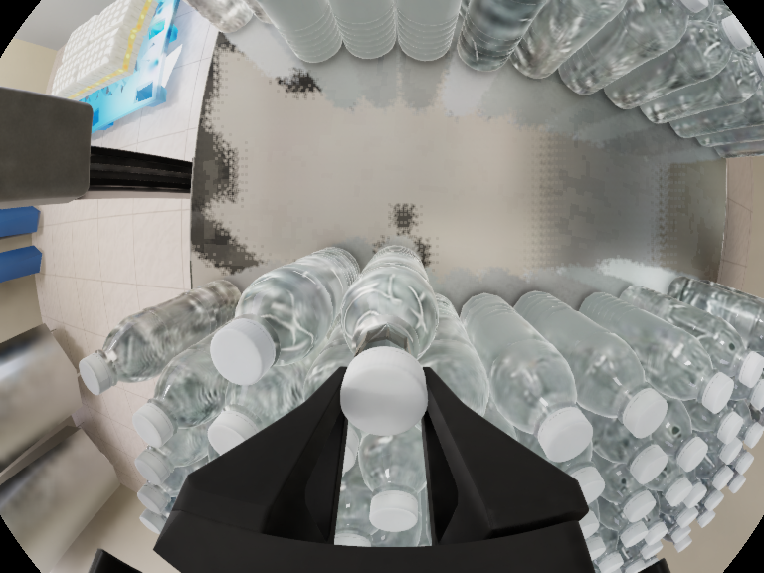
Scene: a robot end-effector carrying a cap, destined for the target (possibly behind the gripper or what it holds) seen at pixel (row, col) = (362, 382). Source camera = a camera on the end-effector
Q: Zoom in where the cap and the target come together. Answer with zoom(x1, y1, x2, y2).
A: zoom(340, 290, 470, 420)
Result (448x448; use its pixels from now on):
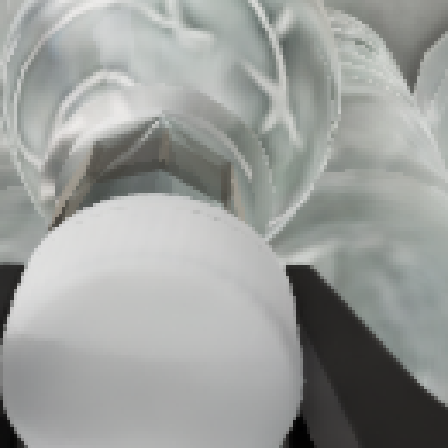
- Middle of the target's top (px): (147,250)
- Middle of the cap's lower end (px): (155,316)
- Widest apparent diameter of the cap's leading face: 275 px
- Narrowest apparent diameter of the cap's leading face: 232 px
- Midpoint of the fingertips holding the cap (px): (155,307)
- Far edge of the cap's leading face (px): (139,423)
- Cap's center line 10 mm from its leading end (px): (151,369)
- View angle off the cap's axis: 31°
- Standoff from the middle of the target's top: 13.9 mm
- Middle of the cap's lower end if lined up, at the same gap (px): (138,311)
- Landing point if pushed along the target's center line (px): (163,254)
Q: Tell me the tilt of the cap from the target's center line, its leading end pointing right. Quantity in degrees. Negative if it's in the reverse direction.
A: -1
